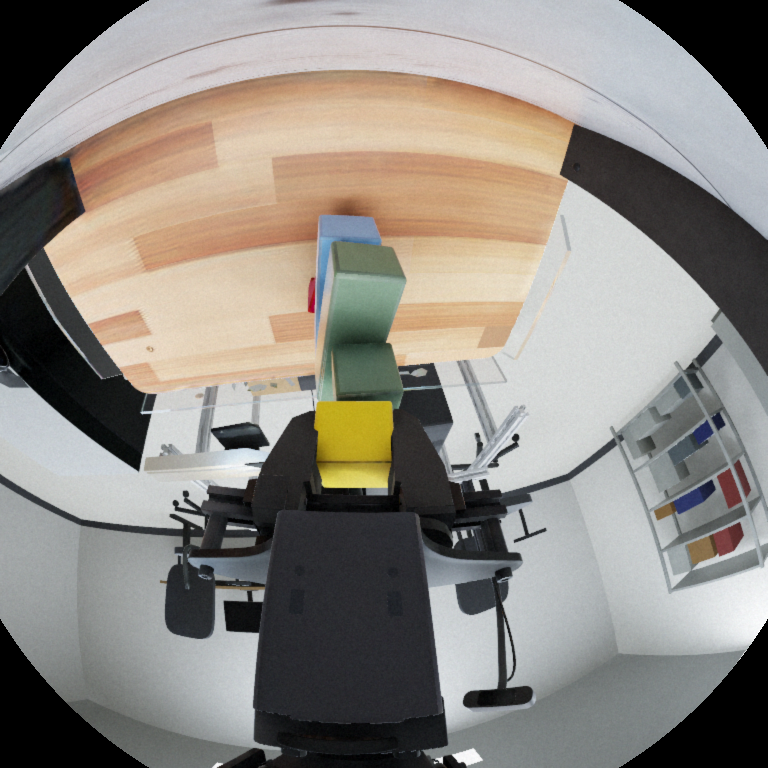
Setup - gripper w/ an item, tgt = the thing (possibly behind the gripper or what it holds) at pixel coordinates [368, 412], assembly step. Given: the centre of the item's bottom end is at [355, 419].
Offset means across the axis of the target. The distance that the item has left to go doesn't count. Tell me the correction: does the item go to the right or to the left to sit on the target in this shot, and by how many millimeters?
To the right, 6.0 millimeters
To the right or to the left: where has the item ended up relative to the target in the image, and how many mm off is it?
To the left, 6.0 mm
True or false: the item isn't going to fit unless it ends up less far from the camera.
False
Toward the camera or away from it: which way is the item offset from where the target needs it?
Toward
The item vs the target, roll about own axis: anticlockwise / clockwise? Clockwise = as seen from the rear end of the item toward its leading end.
anticlockwise
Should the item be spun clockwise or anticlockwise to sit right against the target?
clockwise
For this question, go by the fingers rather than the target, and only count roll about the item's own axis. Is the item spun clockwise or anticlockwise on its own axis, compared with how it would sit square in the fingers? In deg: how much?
anticlockwise, 1.9°
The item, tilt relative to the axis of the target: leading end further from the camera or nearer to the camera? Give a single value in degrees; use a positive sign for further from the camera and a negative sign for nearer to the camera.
1.5
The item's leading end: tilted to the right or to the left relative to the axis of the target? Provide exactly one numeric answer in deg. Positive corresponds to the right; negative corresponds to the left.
7.9
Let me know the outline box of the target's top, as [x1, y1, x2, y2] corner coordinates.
[336, 391, 405, 431]
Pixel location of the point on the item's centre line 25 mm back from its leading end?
[354, 474]
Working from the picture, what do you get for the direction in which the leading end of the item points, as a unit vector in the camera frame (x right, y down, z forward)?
[-0.03, -0.79, 0.61]
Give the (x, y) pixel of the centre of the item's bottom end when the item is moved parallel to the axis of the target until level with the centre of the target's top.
[354, 410]
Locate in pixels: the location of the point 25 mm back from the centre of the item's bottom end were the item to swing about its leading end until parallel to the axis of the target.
[363, 473]
